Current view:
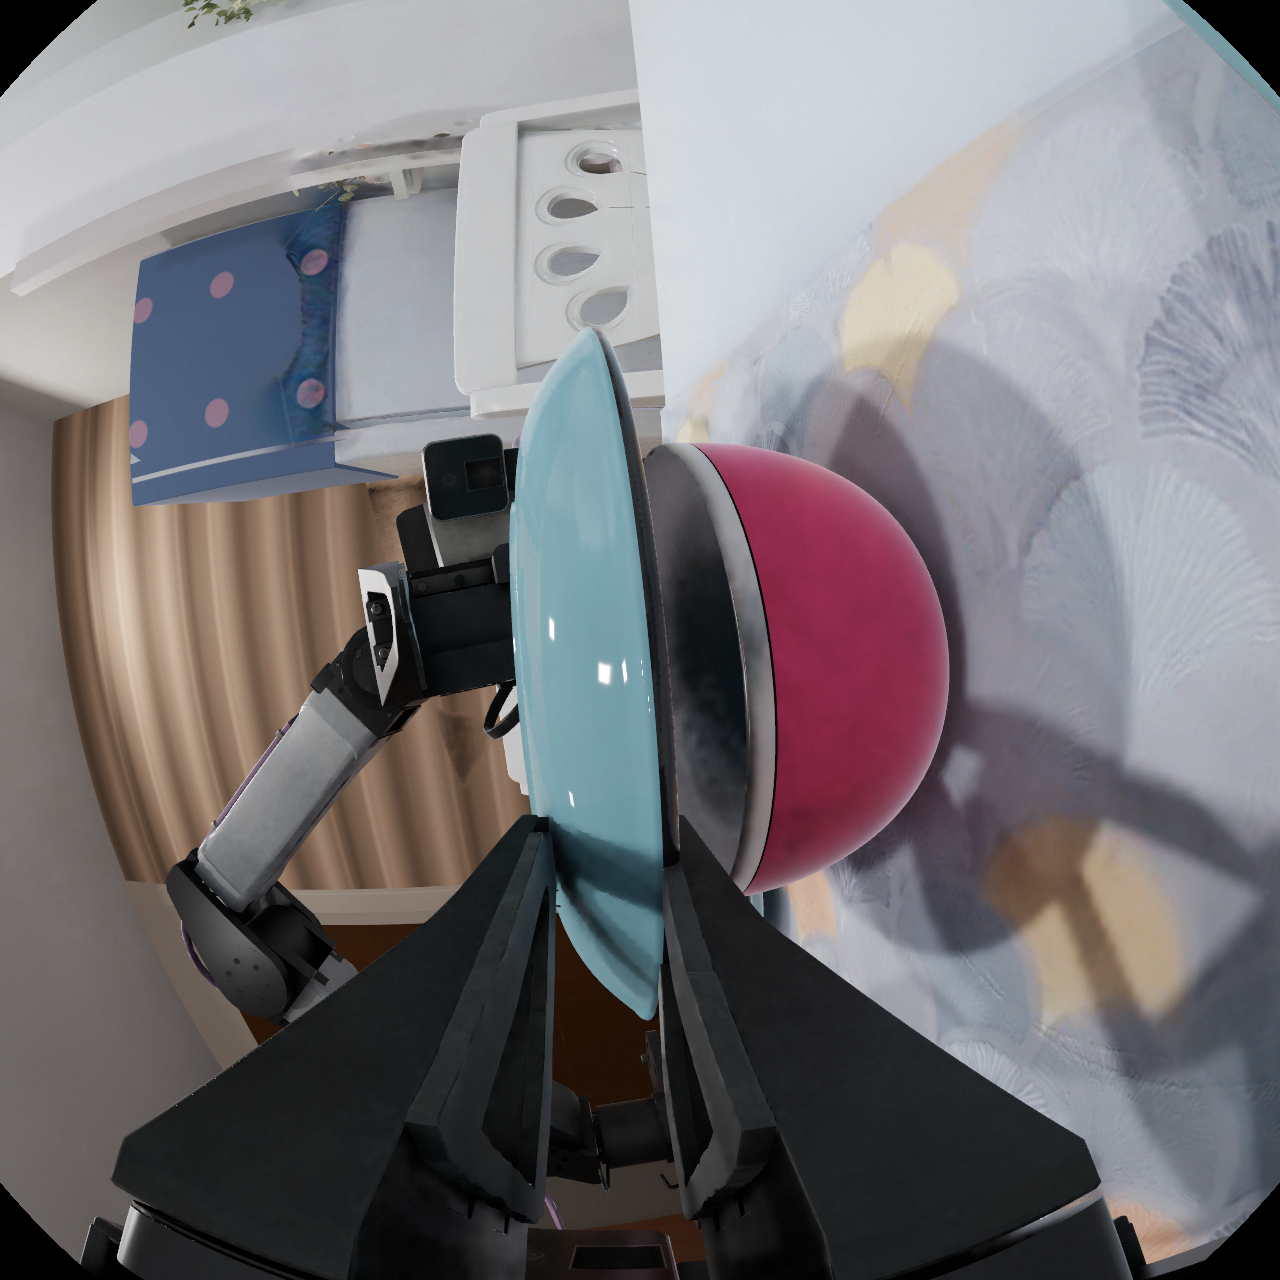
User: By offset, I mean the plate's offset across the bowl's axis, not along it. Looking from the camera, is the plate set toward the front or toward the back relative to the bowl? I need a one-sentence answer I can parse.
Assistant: It is set toward the back.
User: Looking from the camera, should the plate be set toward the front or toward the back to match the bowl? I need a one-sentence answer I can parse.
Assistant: It should be set toward the front.
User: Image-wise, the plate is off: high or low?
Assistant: High
